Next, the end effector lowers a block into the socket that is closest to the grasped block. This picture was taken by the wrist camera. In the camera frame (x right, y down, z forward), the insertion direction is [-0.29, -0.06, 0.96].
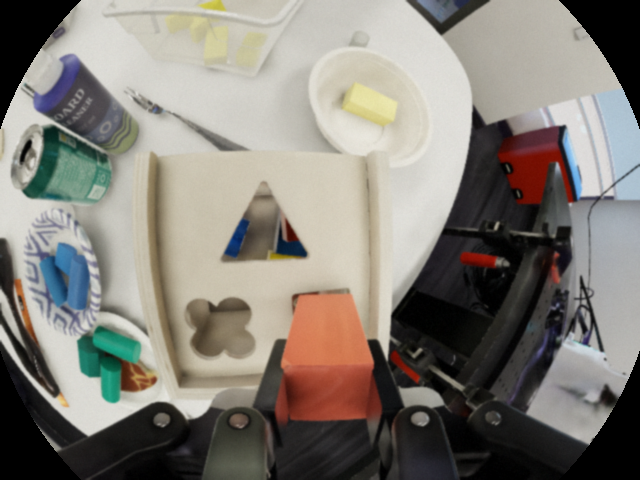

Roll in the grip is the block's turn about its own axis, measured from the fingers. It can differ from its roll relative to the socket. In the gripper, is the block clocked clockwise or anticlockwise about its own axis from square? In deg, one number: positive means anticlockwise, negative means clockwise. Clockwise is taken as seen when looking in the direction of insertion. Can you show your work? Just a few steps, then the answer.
Across its leading end, its midline runs from [300, 318] to [352, 316]
Square in the fingers, that would run from [300, 317] to [352, 317]
So it's rolled about 2° anticlockwise
=> 2
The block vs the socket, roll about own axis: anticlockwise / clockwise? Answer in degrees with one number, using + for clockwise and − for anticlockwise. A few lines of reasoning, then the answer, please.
Across its leading end, its midline runs from [300, 318] to [352, 316]
Matched to the socket, that would run from [300, 317] to [352, 316]
So it's rolled about 1° anticlockwise
=> -1
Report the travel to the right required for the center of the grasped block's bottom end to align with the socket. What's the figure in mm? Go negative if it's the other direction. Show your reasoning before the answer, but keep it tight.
Leading end at [326, 317], socket at [322, 319]
Gap along the axis ≈ 7.8 mm
Pushed straight in, it lands at [322, 312]
Its miss has a component of 0.6 px to the left
Scale that way ≈ 1.64 px/mm
Offset = 0.6 / 1.64 = 0.4 mm
=> 0.4
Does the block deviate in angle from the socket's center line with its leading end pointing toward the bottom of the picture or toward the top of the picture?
Up
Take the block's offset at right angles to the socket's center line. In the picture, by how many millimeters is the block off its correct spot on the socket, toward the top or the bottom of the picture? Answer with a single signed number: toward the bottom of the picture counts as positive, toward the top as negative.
-4.1 mm
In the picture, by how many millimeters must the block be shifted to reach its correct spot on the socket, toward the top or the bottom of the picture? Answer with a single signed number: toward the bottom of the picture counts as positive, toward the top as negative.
+4.1 mm
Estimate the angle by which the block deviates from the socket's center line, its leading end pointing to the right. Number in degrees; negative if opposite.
17
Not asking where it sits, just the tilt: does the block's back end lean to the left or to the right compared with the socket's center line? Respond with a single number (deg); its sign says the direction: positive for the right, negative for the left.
-17
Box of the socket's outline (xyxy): [291, 287, 349, 348]
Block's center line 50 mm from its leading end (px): [328, 378]
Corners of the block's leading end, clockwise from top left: [298, 294], [352, 292], [351, 337], [302, 339]
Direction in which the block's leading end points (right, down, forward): [0.01, -0.15, 0.99]
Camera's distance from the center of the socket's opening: 14.0 cm
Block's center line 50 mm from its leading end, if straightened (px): [368, 364]
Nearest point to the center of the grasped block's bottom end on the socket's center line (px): [326, 324]
